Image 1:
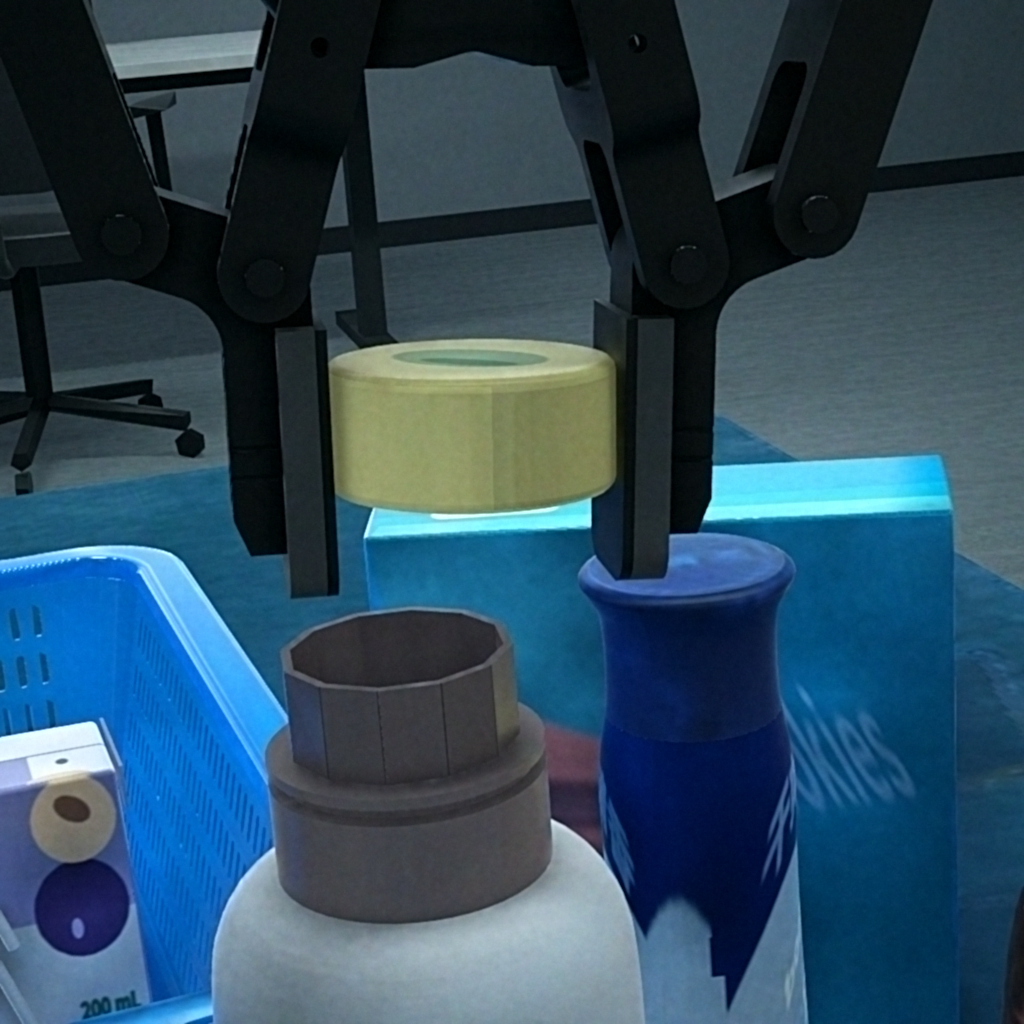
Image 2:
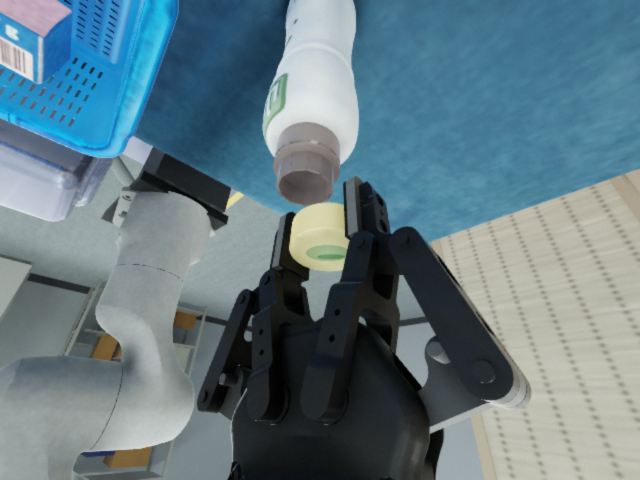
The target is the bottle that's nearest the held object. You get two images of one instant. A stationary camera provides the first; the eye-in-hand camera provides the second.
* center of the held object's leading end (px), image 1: (472, 485)
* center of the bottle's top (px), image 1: (395, 646)
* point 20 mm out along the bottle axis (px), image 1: (383, 516)
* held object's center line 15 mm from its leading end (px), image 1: (470, 379)
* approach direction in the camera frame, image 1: [0.07, 0.95, 0.29]
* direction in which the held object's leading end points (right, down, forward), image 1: [0.02, 0.98, 0.22]
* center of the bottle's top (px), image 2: (304, 189)
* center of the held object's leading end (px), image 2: (328, 226)
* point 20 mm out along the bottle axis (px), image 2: (301, 216)
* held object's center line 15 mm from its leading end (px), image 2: (327, 248)
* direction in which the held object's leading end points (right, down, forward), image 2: [0.04, -0.81, 0.58]
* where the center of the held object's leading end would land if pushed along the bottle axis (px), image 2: (330, 189)
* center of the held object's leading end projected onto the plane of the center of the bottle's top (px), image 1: (485, 658)
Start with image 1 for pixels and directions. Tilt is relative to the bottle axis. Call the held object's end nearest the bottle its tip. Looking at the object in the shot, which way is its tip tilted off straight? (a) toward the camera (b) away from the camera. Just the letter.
a
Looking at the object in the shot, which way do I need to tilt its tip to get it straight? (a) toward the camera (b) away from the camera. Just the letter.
b
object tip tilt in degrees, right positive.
-3
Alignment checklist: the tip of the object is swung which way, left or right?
left
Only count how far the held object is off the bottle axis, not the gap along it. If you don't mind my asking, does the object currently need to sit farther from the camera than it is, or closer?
farther
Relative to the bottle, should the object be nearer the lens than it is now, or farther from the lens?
Farther
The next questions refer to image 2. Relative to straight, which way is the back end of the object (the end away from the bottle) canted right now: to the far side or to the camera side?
Camera side
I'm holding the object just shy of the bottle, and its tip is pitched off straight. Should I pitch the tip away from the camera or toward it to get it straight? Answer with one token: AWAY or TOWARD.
TOWARD
